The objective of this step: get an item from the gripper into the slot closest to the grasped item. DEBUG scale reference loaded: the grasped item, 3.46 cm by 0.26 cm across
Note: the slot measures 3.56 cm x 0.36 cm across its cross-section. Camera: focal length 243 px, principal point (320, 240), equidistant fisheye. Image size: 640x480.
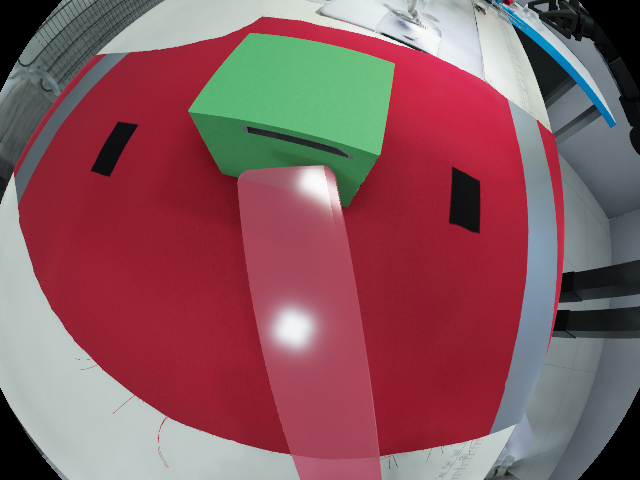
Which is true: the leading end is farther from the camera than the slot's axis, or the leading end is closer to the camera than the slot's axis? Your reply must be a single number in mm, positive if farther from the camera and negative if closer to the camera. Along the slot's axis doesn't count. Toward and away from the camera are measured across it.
7.0
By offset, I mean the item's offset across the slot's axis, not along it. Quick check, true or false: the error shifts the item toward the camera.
False
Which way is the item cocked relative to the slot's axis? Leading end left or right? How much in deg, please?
left, 26 deg
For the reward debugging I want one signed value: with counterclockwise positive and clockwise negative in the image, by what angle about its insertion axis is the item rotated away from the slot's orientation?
-11°
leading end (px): (287, 168)
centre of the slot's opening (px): (296, 140)
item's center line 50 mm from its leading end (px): (311, 316)
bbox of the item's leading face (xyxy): [240, 165, 330, 173]
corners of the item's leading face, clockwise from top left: (240, 170), (330, 165), (328, 168), (240, 173)
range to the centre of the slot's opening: 8.3 cm
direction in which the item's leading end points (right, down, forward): [-0.17, -0.98, 0.12]
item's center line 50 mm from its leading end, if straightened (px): (240, 313)
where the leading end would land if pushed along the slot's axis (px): (293, 150)
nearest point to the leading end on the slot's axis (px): (289, 159)
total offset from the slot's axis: 7.0 mm
